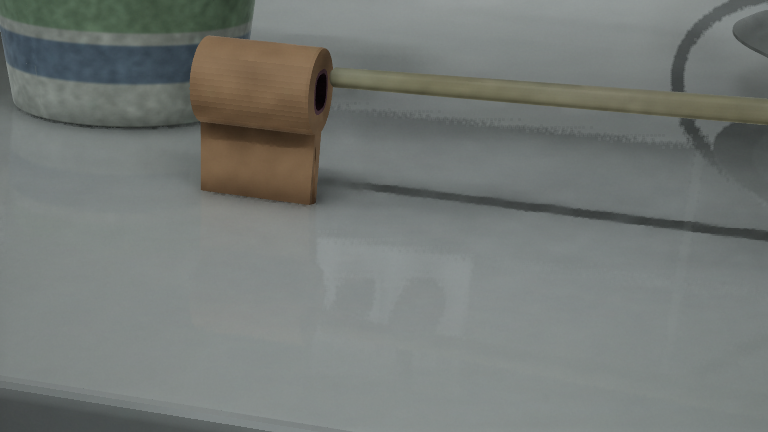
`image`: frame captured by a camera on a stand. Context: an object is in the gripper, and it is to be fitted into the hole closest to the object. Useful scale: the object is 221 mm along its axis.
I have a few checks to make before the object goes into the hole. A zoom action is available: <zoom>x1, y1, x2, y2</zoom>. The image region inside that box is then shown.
<zoom>260, 0, 430, 170</zoom>
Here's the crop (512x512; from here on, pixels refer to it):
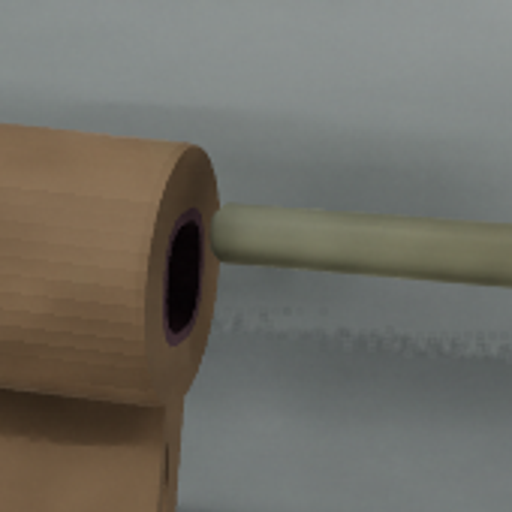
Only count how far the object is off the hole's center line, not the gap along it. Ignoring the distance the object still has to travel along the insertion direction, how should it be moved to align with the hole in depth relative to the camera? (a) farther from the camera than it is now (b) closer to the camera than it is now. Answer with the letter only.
a
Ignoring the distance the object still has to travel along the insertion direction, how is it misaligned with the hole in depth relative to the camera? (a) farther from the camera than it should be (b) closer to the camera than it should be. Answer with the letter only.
b
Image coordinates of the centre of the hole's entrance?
(183, 276)
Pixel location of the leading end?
(215, 232)
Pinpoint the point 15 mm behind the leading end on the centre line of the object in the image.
(443, 250)
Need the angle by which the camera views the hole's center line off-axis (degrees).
74 degrees
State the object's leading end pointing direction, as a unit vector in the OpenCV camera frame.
[-0.97, -0.10, 0.21]
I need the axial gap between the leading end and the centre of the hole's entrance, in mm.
2 mm
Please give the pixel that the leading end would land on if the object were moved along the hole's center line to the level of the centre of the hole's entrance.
(182, 228)
